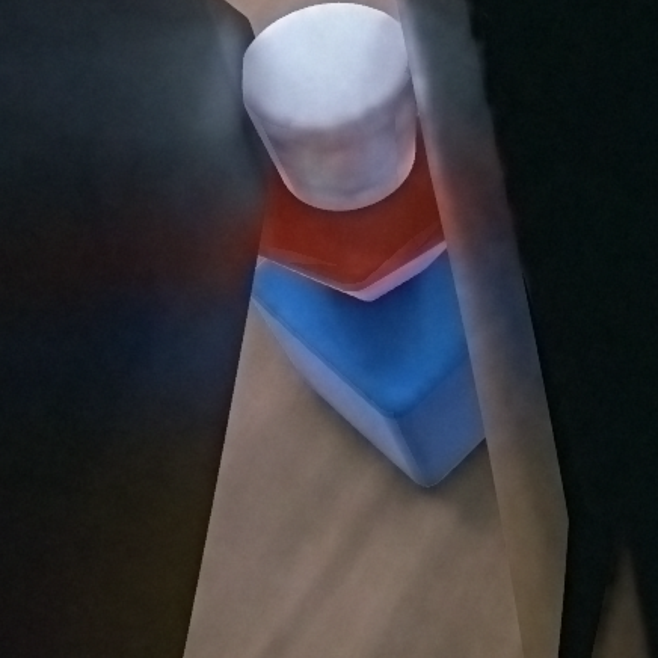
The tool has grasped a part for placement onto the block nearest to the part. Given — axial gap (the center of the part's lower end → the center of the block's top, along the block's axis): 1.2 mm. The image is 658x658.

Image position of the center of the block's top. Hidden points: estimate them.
[402, 258]

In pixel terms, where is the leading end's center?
[368, 247]

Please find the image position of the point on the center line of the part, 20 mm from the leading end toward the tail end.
[343, 141]

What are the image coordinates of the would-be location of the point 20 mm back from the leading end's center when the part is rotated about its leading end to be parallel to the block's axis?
[329, 145]

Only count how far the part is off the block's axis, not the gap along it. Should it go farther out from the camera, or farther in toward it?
Farther in toward the camera, 2.4 mm.

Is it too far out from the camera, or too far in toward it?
Too far out from the camera, 2.4 mm.

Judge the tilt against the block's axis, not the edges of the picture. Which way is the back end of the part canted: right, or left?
It's canted right.
